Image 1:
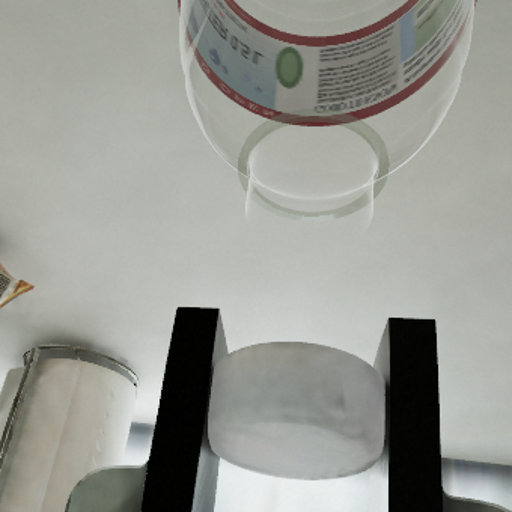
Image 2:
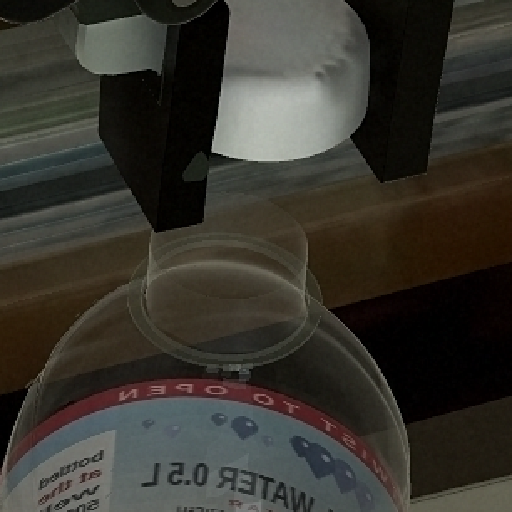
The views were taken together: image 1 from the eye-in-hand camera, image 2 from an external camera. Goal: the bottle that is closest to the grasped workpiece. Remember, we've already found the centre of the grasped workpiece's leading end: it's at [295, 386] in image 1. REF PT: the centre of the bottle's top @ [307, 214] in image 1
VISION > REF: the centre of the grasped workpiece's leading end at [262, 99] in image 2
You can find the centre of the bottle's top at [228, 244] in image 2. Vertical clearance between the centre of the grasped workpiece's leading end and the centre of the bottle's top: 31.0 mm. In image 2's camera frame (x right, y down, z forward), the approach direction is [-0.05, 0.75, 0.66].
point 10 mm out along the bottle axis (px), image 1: [303, 260]
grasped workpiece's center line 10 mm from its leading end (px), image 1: [291, 443]
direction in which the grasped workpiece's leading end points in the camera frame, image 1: [0.15, -0.86, 0.50]
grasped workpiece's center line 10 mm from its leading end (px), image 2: [265, 39]
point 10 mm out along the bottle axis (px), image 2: [232, 191]
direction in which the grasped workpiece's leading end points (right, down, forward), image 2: [-0.03, 0.79, 0.61]
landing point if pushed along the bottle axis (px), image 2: [248, 269]
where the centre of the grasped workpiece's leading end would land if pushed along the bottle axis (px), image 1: [309, 235]
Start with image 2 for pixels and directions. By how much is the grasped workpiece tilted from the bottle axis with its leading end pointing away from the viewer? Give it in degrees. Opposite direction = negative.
-3
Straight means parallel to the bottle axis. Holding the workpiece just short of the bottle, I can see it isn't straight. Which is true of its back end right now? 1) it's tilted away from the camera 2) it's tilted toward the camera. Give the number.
1
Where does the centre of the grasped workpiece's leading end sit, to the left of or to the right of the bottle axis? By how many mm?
right, 3 mm
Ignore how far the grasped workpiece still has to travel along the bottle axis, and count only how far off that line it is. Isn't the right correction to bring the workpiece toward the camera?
No
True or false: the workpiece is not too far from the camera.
True
